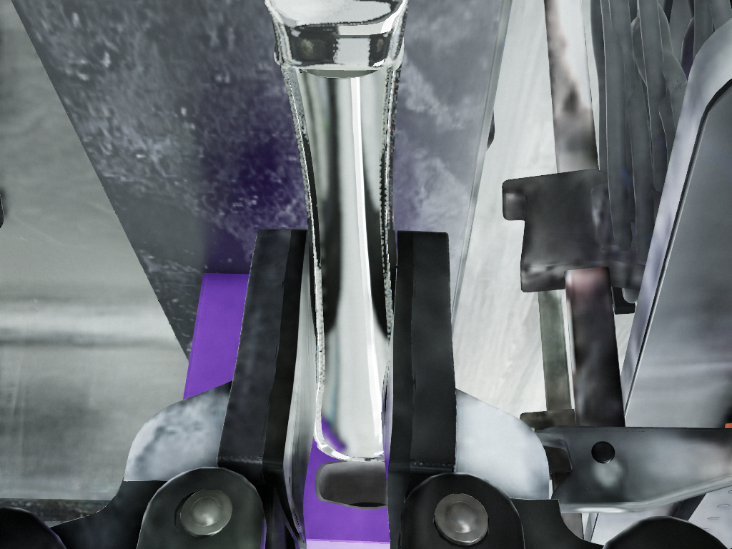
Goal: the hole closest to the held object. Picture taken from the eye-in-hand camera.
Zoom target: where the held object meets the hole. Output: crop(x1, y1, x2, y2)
crop(240, 249, 540, 549)
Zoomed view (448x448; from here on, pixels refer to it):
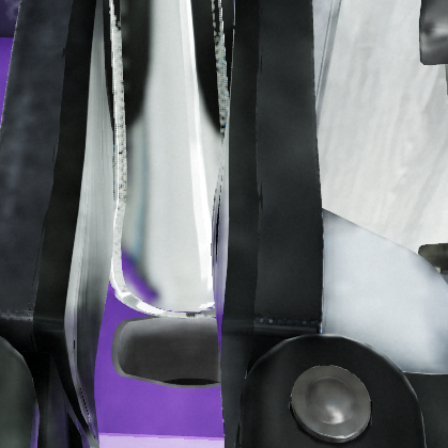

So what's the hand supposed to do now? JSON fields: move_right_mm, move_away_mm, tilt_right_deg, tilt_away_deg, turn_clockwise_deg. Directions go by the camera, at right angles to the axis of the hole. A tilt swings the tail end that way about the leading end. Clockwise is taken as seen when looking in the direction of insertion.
{"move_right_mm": -0.1, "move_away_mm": 0.1, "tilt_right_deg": -1, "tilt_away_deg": -1, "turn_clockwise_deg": 0}

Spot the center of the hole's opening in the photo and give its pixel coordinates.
(188, 349)

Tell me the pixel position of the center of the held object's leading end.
(184, 293)

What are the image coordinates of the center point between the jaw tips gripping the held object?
(173, 48)

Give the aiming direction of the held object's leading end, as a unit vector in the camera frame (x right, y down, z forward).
[0.01, 0.52, 0.86]

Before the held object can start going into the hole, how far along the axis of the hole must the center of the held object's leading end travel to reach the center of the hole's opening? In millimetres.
28 mm

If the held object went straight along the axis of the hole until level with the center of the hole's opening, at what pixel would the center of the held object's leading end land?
(189, 350)

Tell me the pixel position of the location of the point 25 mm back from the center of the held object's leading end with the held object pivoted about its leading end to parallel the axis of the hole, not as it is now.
(178, 226)
